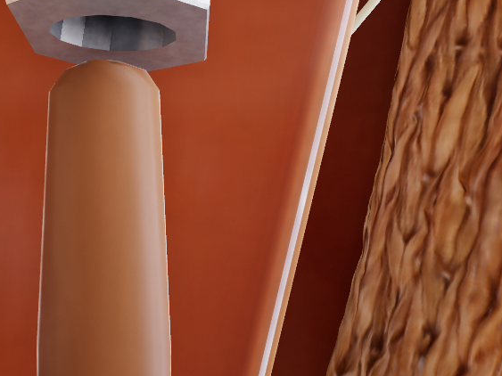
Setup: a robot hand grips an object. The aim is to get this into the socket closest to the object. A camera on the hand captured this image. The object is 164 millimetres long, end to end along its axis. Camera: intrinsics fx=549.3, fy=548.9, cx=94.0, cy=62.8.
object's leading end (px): (103, 66)
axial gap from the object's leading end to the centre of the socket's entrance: 4 mm
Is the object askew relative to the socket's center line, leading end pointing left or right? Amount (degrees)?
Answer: 7° left
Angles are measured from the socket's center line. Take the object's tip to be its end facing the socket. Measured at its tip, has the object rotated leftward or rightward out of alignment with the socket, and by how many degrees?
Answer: Leftward, 7°
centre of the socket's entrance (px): (111, 34)
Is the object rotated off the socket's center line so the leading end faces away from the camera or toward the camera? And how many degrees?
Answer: 12° toward
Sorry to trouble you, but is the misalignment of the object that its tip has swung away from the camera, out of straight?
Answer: No
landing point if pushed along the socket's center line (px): (106, 43)
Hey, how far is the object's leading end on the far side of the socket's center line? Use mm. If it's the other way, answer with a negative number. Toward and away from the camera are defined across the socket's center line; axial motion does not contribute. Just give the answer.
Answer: 3
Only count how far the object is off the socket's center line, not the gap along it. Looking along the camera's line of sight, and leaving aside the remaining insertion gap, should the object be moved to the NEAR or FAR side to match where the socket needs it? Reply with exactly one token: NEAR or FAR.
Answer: NEAR
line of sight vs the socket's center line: 63°
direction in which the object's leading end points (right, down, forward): [0.01, -0.98, 0.20]
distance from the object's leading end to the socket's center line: 4 mm
